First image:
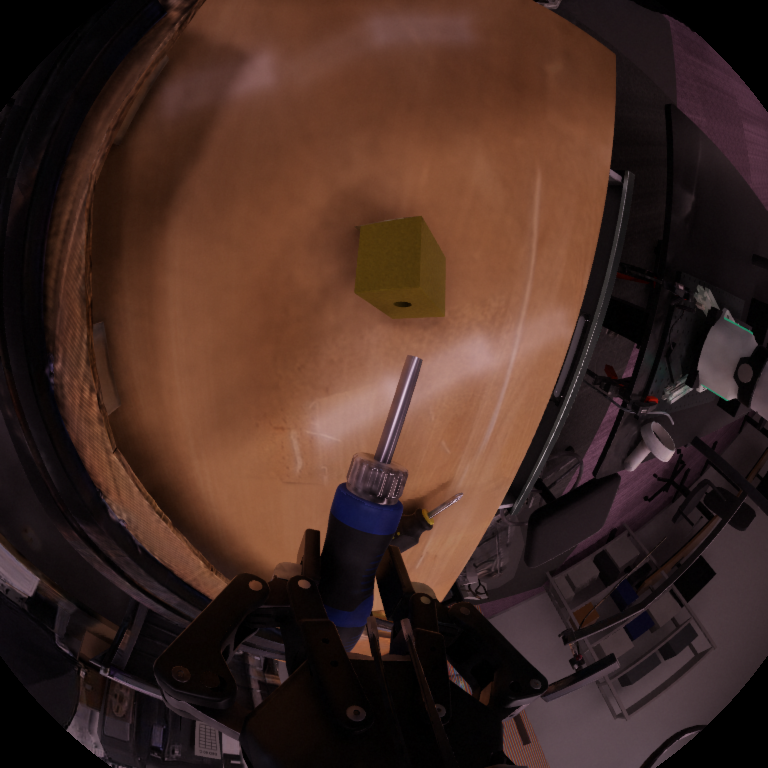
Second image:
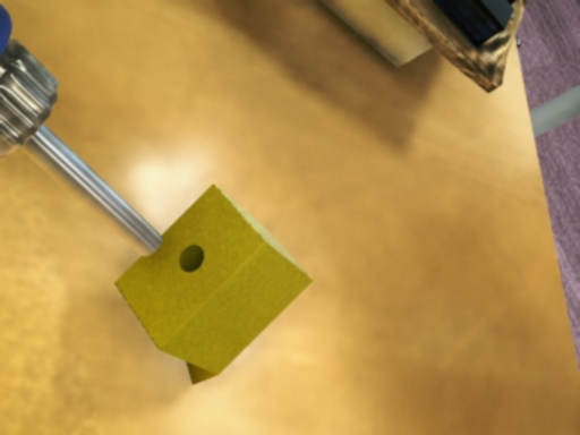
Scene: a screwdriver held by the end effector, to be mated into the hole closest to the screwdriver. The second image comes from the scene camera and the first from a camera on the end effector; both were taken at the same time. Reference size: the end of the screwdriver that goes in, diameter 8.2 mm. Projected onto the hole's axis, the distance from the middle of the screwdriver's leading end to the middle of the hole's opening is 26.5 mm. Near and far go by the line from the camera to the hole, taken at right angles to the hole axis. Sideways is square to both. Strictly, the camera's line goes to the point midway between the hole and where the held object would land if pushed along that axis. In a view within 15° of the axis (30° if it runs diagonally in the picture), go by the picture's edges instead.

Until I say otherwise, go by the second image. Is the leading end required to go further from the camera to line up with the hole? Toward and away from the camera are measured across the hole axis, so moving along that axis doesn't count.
Yes
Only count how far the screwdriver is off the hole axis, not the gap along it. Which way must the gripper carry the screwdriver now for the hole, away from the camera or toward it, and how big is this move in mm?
Away from the camera, 6.8 mm.
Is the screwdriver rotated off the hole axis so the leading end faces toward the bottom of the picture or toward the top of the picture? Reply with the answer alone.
Down
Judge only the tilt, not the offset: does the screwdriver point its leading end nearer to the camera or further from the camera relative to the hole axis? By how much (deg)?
11° nearer
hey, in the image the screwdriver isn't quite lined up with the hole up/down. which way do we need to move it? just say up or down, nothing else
up
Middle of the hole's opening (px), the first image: [402, 304]
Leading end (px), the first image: [415, 357]
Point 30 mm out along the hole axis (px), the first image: [399, 364]
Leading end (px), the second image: [150, 244]
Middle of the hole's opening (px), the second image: [191, 258]
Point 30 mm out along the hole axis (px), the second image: [134, 221]
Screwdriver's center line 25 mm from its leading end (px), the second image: [91, 190]
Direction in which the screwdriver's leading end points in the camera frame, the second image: [0.47, 0.57, 0.67]
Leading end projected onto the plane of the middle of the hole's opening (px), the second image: [200, 275]
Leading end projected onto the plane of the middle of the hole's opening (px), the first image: [417, 304]
